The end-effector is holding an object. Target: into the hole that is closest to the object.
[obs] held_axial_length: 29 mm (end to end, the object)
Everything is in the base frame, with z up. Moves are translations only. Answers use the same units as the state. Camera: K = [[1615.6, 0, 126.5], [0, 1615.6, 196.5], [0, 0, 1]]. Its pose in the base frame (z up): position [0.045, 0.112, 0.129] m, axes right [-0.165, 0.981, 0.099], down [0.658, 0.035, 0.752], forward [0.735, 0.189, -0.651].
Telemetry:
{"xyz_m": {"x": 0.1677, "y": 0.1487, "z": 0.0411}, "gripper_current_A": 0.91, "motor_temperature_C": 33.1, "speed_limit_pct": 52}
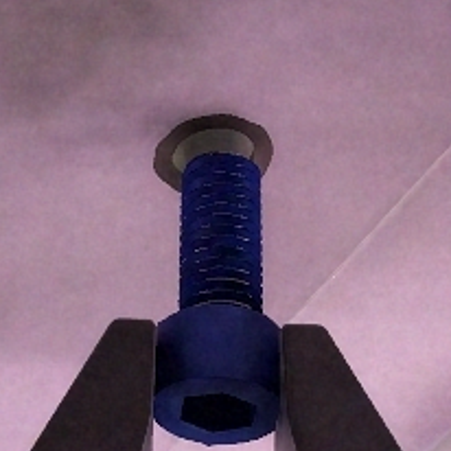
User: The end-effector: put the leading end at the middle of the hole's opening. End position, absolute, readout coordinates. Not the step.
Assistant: {"x": 0.1695, "y": 0.1488, "z": 0.0372}
